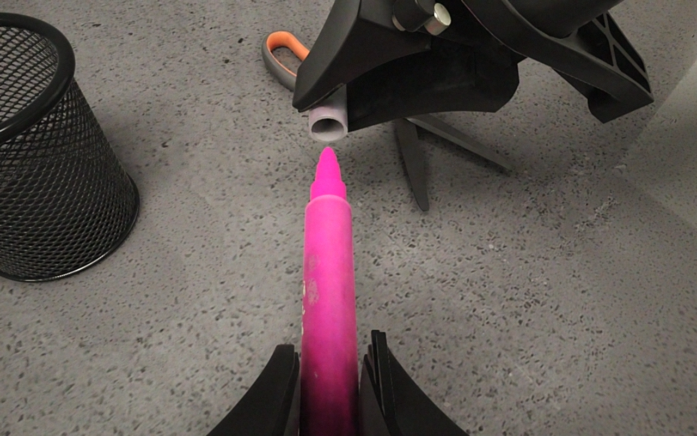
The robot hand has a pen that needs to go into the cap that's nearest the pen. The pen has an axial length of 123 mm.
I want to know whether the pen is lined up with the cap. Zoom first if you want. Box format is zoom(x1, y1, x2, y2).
zoom(210, 10, 410, 210)
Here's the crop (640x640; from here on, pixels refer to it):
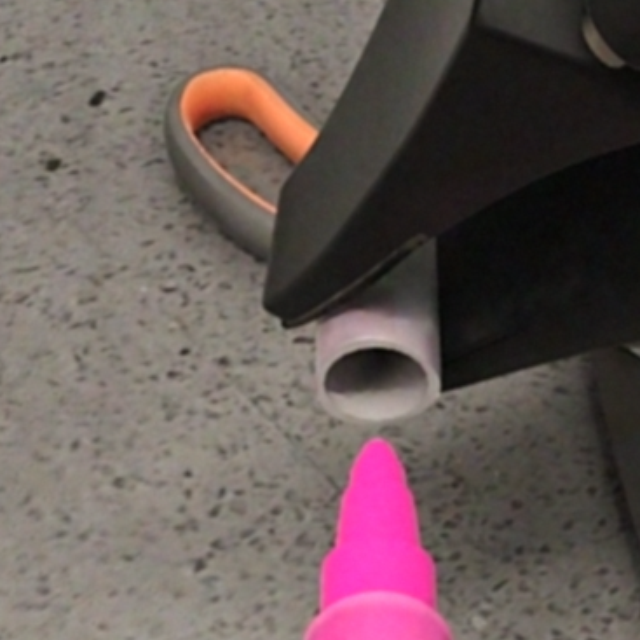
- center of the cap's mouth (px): (376, 384)
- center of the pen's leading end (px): (377, 442)
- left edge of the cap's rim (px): (323, 384)
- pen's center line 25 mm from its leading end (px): (378, 634)
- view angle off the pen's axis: 50 degrees
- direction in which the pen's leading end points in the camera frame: [-0.03, -0.85, 0.53]
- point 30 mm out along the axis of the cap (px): (379, 589)
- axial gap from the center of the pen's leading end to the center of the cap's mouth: 16 mm
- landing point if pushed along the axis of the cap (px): (375, 335)
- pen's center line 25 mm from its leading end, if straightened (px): (380, 633)
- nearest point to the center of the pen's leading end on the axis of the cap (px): (377, 489)
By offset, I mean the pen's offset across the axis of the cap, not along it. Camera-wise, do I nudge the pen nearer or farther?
farther
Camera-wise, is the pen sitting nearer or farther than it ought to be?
nearer
